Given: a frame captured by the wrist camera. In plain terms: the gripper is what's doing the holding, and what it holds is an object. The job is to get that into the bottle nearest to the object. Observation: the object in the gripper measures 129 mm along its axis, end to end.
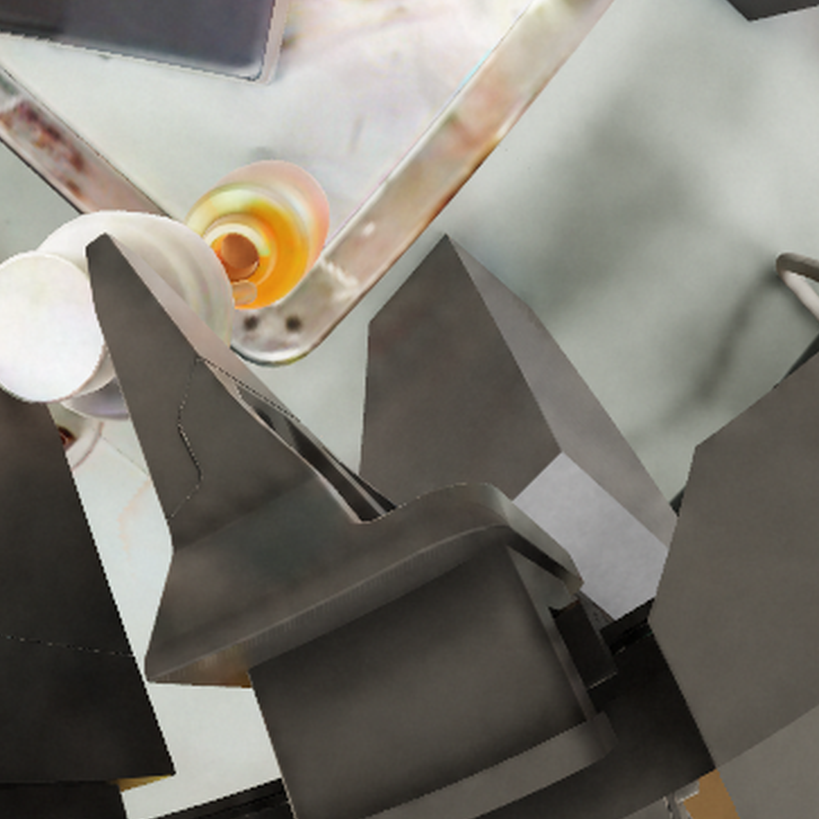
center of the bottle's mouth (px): [232, 257]
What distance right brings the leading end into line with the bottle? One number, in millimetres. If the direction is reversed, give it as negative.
-5.0
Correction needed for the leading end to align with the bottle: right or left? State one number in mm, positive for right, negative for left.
-5.0
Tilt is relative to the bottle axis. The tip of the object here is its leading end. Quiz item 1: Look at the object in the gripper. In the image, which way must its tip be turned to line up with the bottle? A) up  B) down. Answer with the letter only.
A
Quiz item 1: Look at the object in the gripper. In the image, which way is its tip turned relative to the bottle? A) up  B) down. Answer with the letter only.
B
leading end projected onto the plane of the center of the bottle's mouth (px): [248, 289]
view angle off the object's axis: 14 degrees
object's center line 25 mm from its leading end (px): [223, 295]
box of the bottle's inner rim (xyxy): [208, 233, 257, 281]
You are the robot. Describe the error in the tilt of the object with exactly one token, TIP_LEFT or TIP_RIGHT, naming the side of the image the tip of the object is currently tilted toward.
TIP_RIGHT
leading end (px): [246, 292]
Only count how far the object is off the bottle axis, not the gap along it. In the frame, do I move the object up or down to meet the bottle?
up
